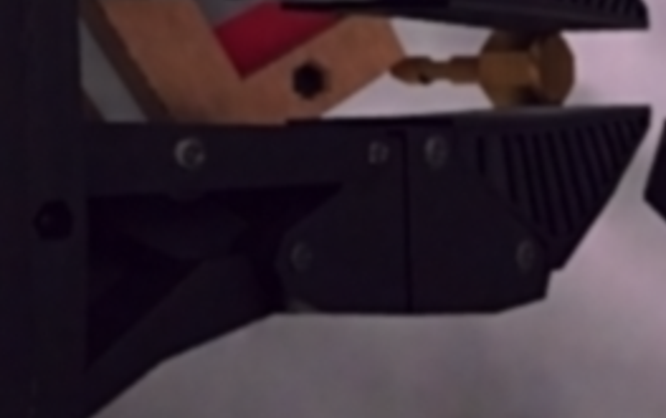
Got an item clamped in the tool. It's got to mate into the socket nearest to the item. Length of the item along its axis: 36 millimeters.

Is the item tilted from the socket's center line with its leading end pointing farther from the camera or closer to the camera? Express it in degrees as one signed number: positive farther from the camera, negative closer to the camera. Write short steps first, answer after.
If it were straight, the item would be seen about 42° from end-on
It's seen about 51° from end-on
Its back end leans 51 - 42 = 9° farther from the camera, so its leading end points closer to the camera
=> -9
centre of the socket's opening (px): (312, 82)
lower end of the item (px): (392, 71)
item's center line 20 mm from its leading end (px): (481, 69)
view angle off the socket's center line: 39°
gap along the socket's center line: 22.3 mm
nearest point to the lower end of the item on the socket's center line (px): (394, 81)
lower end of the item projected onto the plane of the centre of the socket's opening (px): (310, 72)
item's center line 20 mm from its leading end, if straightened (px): (471, 70)
